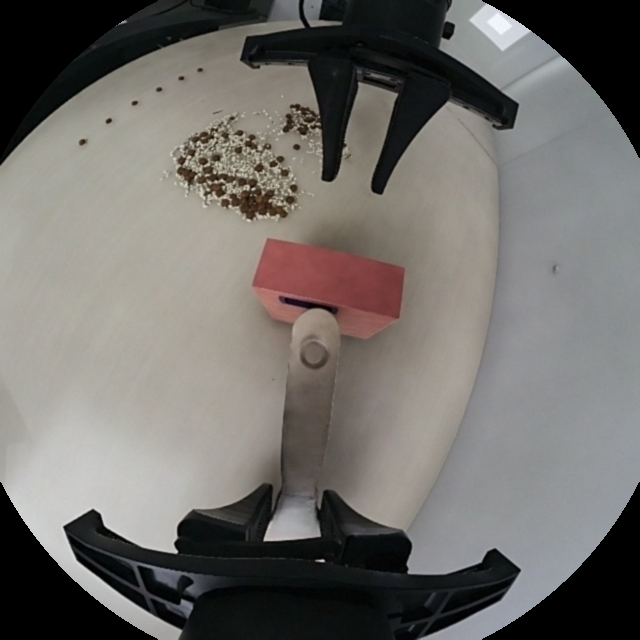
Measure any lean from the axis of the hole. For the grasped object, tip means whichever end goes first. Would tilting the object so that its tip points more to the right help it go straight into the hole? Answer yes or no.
yes
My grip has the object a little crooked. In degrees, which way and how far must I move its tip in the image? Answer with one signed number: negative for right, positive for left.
-6°
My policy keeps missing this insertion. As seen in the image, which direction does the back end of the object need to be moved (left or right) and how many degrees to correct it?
Left, 6 degrees
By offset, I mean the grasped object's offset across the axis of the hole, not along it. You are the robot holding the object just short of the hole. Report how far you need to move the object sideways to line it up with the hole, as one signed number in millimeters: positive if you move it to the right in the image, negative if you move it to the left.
-6 mm
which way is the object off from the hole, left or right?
right
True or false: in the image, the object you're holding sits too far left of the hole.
False
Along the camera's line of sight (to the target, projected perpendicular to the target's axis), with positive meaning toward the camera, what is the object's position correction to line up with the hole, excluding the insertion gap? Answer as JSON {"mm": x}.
{"mm": -8}
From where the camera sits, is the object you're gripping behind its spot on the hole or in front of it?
In front
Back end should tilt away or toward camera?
toward
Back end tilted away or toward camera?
away
